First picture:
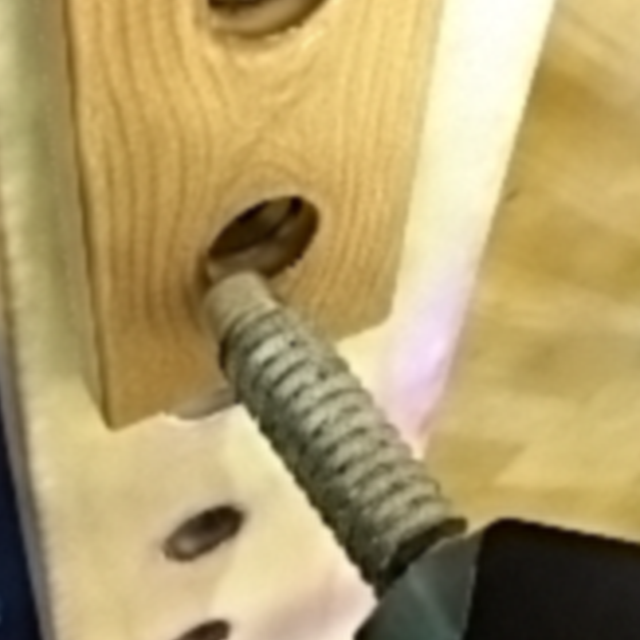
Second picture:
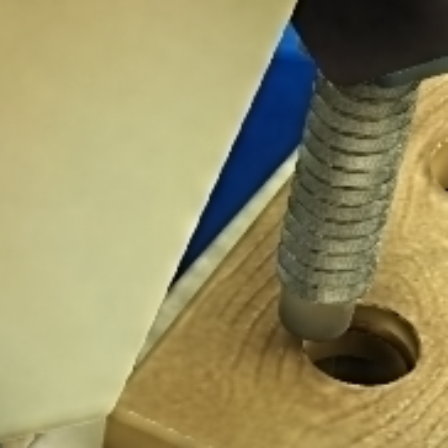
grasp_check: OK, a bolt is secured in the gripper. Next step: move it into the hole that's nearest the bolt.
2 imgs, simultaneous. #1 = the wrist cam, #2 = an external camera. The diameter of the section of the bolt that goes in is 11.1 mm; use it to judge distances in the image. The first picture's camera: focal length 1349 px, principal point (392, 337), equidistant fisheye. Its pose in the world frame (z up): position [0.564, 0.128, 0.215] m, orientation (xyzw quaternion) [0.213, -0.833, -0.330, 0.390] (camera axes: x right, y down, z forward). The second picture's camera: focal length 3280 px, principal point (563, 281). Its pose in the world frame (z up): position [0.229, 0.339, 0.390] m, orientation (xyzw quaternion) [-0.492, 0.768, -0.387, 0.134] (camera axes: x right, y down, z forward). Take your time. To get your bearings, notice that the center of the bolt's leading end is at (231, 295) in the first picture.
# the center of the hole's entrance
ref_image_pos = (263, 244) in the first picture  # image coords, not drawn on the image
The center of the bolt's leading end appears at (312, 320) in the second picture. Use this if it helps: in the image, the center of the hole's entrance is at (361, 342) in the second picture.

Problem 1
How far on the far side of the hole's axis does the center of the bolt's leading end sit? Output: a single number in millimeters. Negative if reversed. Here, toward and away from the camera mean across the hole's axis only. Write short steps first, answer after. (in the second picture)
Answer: The second picture: leading end at (312, 320), hole at (361, 342)
The first picture: leading end at (231, 295), hole at (263, 244)
Let g be the gap along the axis, d the offset away from the second picture's camera, and s the offset to the right in the second picture
s ≈ -5.9 mm
In the second picture it looks 1.5 mm out along the axis: 0.73 g + 0.69 d + 0.01 s = 1.5
In the first picture it looks 2.6 mm out along the axis: 0.82 g - 0.57 d + 0.05 s = 2.6
Solving: g = 2.9 mm, d = -0.9 mm
Answer: -0.9

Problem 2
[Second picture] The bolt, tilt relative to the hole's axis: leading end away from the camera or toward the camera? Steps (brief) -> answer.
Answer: Leading end at (312, 320)
30 mm back along its center line: (359, 117)
If it were straight, that would be at (347, 121)
The difference has a component of 6.4 px away from the camera
At about 5.86 px/mm, that's 6.4 / 5.86 = 1.1 mm
Its tail end leans asin(1.1 / 30) = 2° that way, so its leading end points toward the camera
Answer: toward

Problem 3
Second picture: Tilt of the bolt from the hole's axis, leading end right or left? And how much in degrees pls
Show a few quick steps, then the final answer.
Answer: Leading end at (312, 320)
30 mm back along its center line: (359, 117)
If it were straight, that would be at (347, 121)
The difference has a component of 10.8 px right
At about 9.26 px/mm, that's 10.8 / 9.26 = 1.2 mm
Its tail end leans asin(1.2 / 30) = 2° that way, so its leading end points left
Answer: 2° left

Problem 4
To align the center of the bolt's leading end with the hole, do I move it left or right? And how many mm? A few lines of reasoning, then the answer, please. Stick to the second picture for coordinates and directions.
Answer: Leading end at (312, 320), hole at (361, 342)
Gap along the axis ≈ 2.9 mm
Pushed straight in, it lands at (309, 338)
Its miss has a component of 51.6 px left
Scale that way ≈ 8.72 px/mm
Offset = 51.6 / 8.72 = 5.9 mm
Answer: 5.9 mm right
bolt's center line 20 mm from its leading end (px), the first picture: (324, 426)
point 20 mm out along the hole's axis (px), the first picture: (353, 377)
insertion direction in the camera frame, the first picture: [-0.51, -0.72, 0.48]
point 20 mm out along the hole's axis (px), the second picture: (385, 214)
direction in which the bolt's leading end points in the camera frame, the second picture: [-0.22, 0.74, 0.63]
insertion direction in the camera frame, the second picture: [-0.18, 0.73, 0.66]
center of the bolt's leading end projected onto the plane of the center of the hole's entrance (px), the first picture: (219, 276)

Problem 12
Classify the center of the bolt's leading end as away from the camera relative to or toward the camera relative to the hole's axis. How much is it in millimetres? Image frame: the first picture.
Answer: 0.5 mm away
